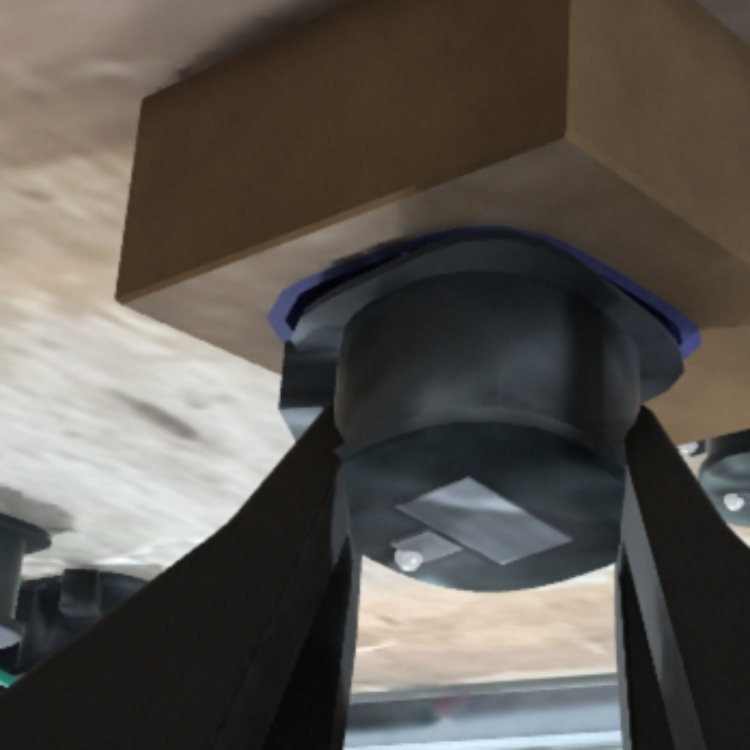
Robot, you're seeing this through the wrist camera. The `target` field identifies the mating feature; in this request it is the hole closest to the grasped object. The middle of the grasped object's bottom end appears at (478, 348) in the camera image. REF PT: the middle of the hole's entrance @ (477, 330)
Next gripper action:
Swing the grasped object's tail end 8.7° farther from the camera, pivoting on its leading end. Move the grasped object 3.8 mm farther from the camera. Then push it straight in.
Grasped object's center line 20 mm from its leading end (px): (473, 515)
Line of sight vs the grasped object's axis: 57.5°
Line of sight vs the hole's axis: 65.6°
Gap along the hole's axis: 3.9 mm
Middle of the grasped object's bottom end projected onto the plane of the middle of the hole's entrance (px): (480, 316)
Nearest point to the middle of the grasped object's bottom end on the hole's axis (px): (476, 362)
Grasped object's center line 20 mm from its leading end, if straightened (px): (470, 526)
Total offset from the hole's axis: 3.8 mm
